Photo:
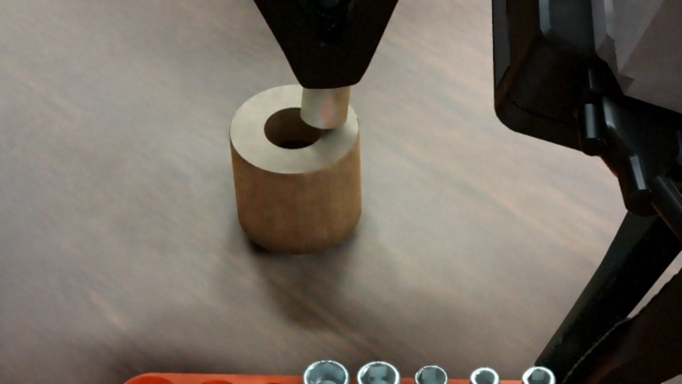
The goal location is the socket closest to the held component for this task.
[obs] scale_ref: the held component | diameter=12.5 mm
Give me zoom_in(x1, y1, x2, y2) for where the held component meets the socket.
zoom_in(200, 0, 420, 220)
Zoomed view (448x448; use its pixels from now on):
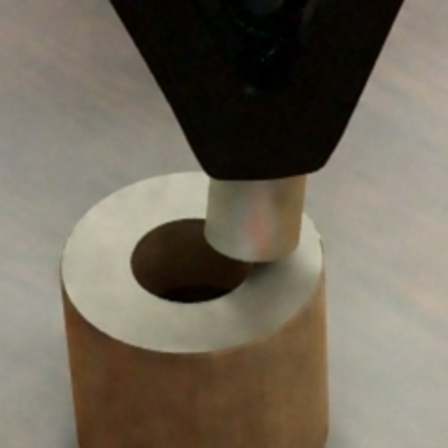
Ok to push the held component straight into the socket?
No. Tilt the held component's top 8° left and 12° closer to the camera, pivoting on its bottom. Move the held component 8 mm left. Then slide it straight in.
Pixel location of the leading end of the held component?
[251, 239]
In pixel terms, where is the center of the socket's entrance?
[191, 260]
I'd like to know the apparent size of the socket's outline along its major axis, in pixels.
123
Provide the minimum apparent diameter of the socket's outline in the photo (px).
85
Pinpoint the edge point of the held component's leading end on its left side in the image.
[204, 236]
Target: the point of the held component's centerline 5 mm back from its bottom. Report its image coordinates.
[255, 206]
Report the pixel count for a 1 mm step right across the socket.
7.7
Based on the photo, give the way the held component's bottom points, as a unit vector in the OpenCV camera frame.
[-0.10, 0.83, 0.55]
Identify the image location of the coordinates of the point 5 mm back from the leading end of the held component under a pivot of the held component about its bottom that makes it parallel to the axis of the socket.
[250, 211]
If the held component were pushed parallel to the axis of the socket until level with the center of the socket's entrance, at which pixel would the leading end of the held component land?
[252, 257]
